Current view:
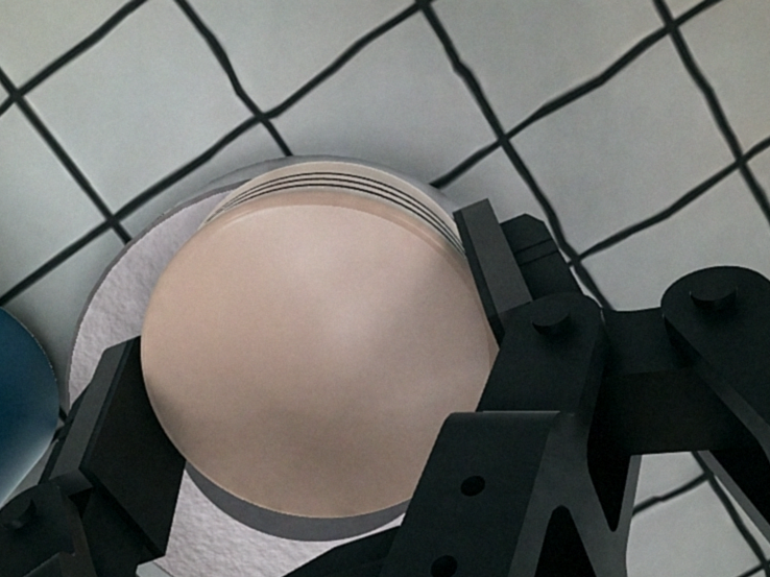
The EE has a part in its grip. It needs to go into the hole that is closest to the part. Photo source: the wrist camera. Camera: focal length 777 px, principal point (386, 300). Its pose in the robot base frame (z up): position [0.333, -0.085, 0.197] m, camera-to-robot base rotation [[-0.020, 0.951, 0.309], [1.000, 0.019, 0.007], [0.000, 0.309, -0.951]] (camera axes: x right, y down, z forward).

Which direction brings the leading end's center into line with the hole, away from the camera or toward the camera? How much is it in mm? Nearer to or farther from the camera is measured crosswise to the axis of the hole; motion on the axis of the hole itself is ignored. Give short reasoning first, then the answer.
Leading end at (331, 313), hole at (311, 419)
Gap along the axis ≈ 13.8 mm
Pushed straight in, it lands at (335, 293)
Its miss has a component of 128.6 px toward the camera
Scale that way ≈ 4.03 px/mm
Offset = 128.6 / 4.03 = 31.9 mm
So: Away, 31.9 mm
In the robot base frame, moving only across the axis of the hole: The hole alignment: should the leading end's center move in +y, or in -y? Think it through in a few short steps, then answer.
Move right ≈ 0.4 mm, along [0.19, 0.98, 0.00]
Move away from the camera ≈ 31.9 mm, along [0.98, -0.19, 0.00]
y: 0.4 × 0.98 + 31.9 × -0.19 = -5.7 mm
So: -y
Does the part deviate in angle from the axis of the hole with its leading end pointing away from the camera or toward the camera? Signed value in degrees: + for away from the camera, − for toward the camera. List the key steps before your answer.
Leading end at (331, 313)
20 mm back along its center line: (323, 354)
If it were straight, that would be at (323, 349)
The difference has a component of 5.0 px away from the camera
At about 5.09 px/mm, that's 5.0 / 5.09 = 1.0 mm
Its back end leans asin(1.0 / 20) = 3° that way, so its leading end points toward the camera
So: -3
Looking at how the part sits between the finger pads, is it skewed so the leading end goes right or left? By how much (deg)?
0 degrees
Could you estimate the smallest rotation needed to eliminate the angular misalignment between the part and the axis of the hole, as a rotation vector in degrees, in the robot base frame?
[0, -3, 0]
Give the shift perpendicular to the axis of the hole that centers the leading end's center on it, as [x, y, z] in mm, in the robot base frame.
[31.4, -5.6, 0.0]
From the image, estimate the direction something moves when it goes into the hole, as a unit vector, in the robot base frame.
[0.00, 0.00, -1.00]
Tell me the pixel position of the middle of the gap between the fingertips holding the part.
(314, 318)
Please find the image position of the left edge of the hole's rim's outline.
(169, 392)
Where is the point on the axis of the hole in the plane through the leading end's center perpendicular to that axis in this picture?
(305, 448)
